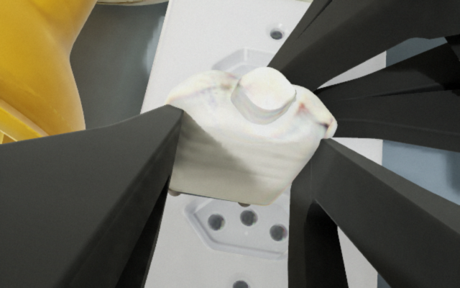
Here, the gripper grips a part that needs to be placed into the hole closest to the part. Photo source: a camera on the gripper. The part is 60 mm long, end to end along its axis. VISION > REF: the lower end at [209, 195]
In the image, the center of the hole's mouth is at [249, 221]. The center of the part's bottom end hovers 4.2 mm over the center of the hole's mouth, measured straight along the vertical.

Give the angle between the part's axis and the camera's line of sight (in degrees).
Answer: 20
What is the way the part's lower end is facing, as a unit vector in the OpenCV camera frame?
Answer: [-0.20, 0.40, 0.90]
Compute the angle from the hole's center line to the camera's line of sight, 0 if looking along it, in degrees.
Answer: 13
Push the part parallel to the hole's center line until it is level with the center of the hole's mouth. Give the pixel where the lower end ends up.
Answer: [209, 199]
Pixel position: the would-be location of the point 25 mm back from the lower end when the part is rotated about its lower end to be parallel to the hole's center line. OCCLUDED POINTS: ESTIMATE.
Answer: [212, 168]
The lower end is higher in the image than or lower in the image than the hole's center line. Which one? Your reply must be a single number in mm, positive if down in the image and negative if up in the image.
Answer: -6
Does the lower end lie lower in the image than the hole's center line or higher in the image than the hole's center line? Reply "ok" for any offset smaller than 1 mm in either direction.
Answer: higher
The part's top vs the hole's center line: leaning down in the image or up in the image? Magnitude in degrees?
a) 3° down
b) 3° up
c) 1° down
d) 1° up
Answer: b
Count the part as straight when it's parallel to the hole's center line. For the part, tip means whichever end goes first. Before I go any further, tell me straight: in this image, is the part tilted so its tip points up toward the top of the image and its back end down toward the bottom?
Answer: No
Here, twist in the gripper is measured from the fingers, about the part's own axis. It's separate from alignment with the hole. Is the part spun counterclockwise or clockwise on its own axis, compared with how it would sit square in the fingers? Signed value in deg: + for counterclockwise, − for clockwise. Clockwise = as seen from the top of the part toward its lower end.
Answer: 3
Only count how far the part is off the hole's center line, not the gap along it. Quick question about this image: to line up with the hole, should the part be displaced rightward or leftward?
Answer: It should be displaced rightward.
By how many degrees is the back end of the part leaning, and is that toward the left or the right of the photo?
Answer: 8°, toward the right.
